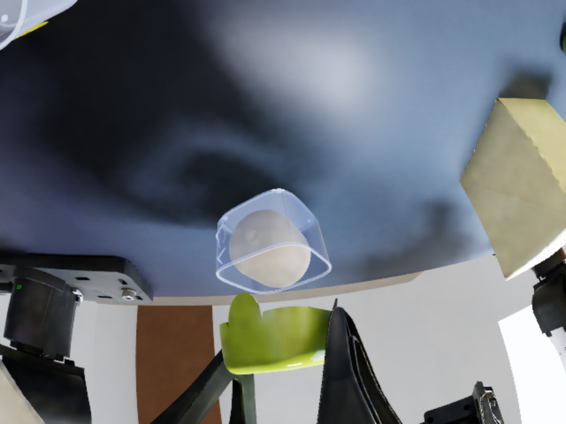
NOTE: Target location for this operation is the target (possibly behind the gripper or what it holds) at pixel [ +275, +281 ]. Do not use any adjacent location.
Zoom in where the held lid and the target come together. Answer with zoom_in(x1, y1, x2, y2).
zoom_in(190, 250, 340, 400)
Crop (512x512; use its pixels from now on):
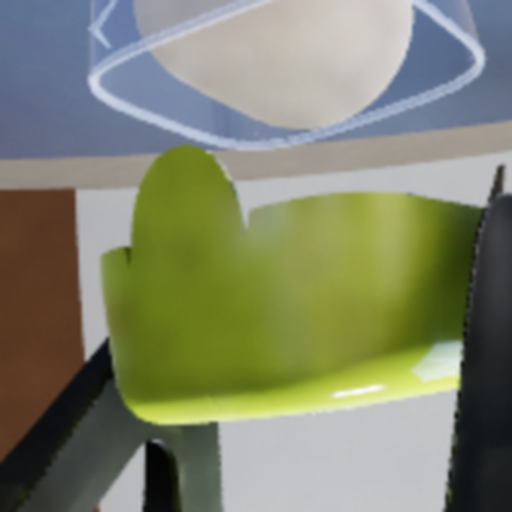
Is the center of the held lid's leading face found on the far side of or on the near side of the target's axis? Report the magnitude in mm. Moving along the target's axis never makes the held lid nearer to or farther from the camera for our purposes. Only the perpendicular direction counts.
0 mm
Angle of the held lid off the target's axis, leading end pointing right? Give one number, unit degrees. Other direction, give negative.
0
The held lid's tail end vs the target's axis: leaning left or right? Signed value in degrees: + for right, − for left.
0
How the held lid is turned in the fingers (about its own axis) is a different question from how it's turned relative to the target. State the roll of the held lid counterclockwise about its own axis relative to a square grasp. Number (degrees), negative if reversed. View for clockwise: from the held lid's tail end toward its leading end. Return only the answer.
7
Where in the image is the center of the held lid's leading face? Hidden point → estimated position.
(301, 176)
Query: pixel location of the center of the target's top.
(292, 107)
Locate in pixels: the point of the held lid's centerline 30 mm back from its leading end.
(335, 403)
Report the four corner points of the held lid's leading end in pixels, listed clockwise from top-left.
(147, 156), (201, 136), (420, 187), (372, 203)
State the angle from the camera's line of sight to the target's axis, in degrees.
69°
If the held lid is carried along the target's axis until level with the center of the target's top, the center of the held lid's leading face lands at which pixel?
(291, 107)
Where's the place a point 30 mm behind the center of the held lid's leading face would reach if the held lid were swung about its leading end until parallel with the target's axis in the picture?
(335, 403)
